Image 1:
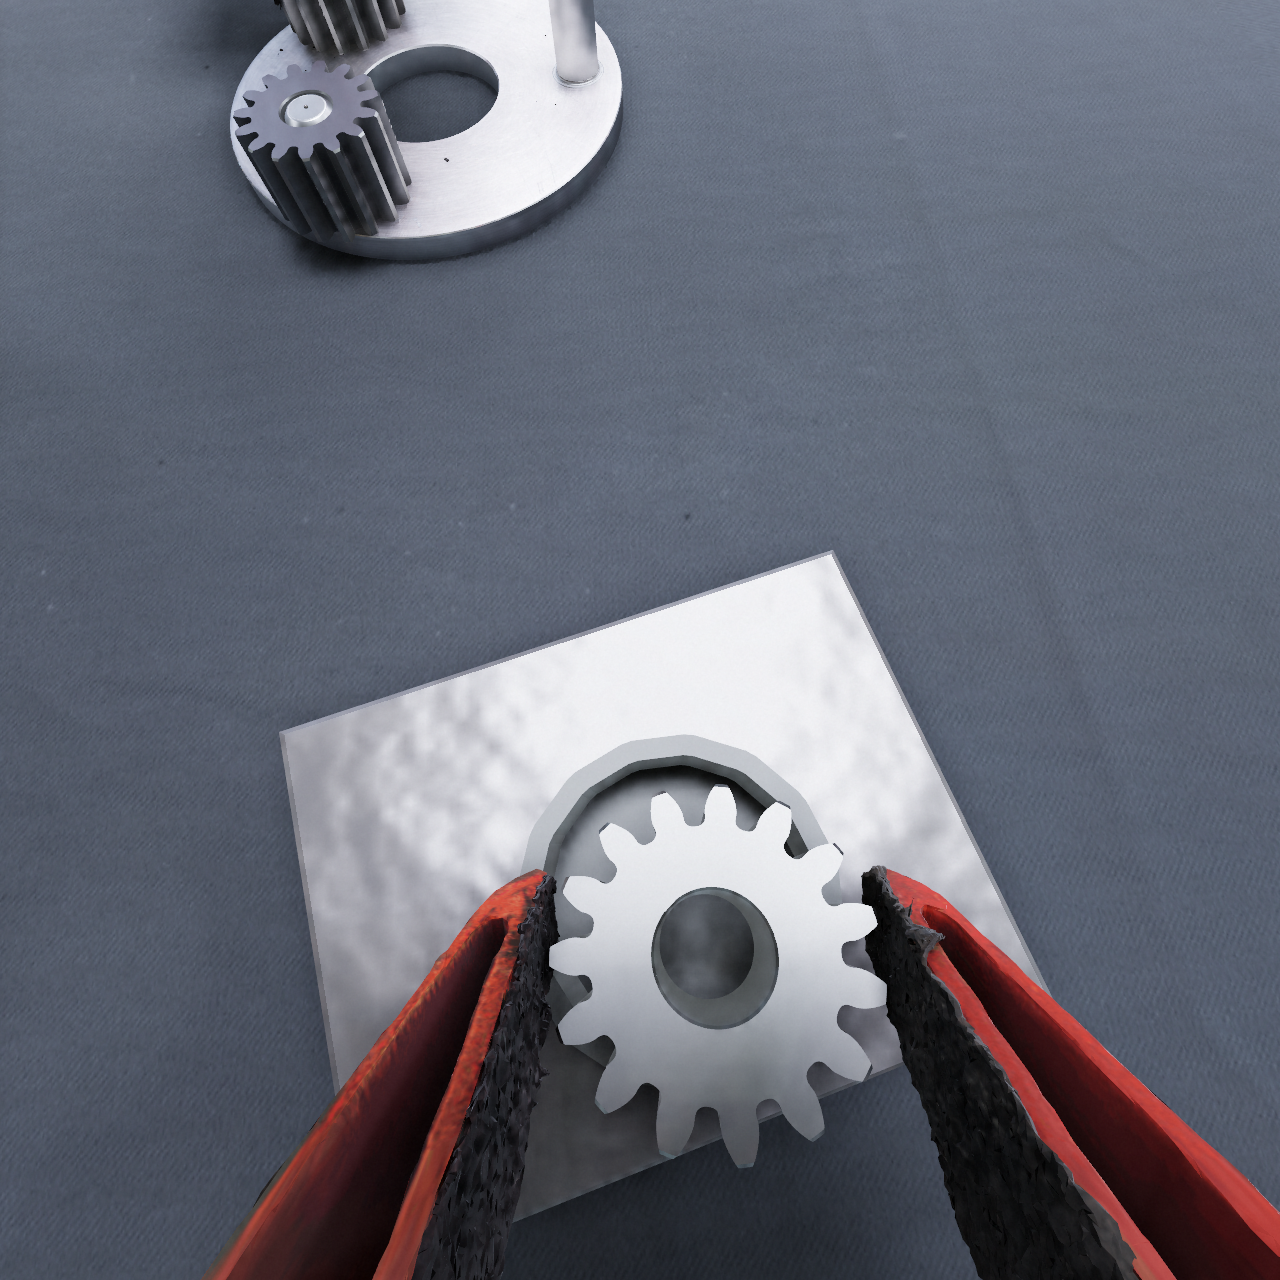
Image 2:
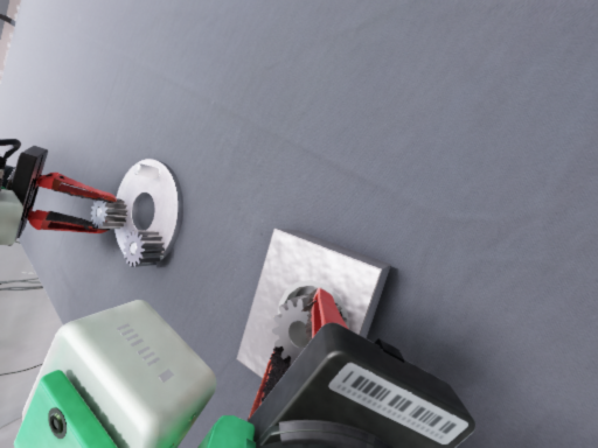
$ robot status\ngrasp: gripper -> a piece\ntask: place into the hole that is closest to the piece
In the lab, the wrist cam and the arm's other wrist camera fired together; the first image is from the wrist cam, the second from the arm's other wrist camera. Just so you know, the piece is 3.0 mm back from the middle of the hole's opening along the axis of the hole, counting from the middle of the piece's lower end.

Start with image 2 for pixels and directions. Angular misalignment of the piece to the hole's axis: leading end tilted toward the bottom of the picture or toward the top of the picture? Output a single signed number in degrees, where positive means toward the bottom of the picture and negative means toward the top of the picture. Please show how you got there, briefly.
Leading end at (319, 324)
20 mm back along its center line: (303, 331)
If it were straight, that would be at (306, 333)
The difference has a component of 1.1 px toward the top of the picture
At about 1.66 px/mm, that's 1.1 / 1.66 = 0.7 mm
Its back end leans asin(0.7 / 20) = 2° that way, so its leading end points toward the bottom of the picture
So: +2

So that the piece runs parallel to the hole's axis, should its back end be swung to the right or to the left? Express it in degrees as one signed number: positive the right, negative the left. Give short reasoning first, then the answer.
Leading end at (319, 324)
20 mm back along its center line: (303, 331)
If it were straight, that would be at (306, 333)
The difference has a component of 2.8 px to the left
At about 1.48 px/mm, that's 2.8 / 1.48 = 1.9 mm
Its back end leans asin(1.9 / 20) = 5° that way, so its leading end points to the right
So: +5

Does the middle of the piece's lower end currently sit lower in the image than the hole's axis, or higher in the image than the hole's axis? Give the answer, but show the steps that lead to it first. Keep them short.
Leading end at (319, 324), hole at (310, 320)
Gap along the axis ≈ 3.0 mm
Pushed straight in, it lands at (321, 322)
Its miss has a component of 1.1 px toward the bottom of the picture
Scale that way ≈ 1.46 px/mm
Offset = 1.1 / 1.46 = 0.8 mm
So: lower

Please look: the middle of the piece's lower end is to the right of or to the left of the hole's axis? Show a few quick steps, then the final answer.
Leading end at (319, 324), hole at (310, 320)
Gap along the axis ≈ 3.0 mm
Pushed straight in, it lands at (321, 322)
Its miss has a component of 10.6 px to the right
Scale that way ≈ 1.32 px/mm
Offset = 10.6 / 1.32 = 8.0 mm
So: right
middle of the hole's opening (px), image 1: (678, 898)
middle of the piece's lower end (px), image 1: (706, 944)
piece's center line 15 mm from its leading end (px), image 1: (710, 950)
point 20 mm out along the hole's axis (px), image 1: (683, 910)
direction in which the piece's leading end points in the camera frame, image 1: [0.06, 0.40, 0.91]
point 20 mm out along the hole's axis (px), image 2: (297, 328)
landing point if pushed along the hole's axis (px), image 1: (705, 942)
